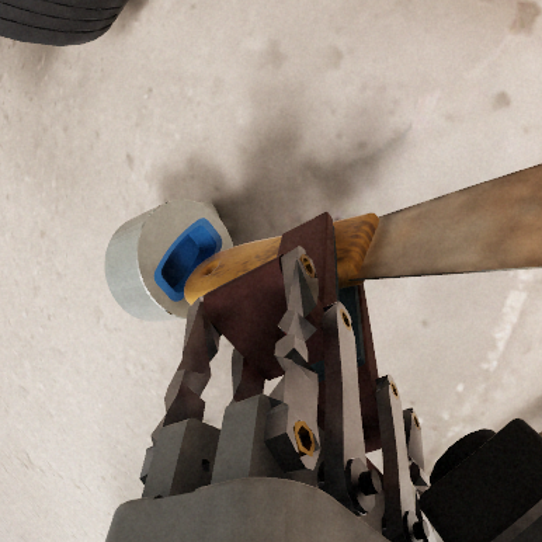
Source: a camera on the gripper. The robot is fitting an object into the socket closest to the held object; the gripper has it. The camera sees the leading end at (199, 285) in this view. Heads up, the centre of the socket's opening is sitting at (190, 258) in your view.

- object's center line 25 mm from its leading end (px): (231, 277)
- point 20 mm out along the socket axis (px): (213, 252)
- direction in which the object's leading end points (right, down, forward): [-0.78, 0.15, 0.61]
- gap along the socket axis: 6.9 mm
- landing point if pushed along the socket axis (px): (191, 286)
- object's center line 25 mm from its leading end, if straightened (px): (230, 280)
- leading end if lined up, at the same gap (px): (197, 256)
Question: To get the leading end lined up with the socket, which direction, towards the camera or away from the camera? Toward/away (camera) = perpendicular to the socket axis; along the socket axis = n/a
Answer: away
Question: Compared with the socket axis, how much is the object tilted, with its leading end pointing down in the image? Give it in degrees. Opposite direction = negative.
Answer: 2
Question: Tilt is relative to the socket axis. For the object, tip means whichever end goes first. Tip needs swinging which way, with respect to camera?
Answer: Away from the camera.
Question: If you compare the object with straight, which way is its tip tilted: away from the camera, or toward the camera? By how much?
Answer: Toward the camera, 3 degrees
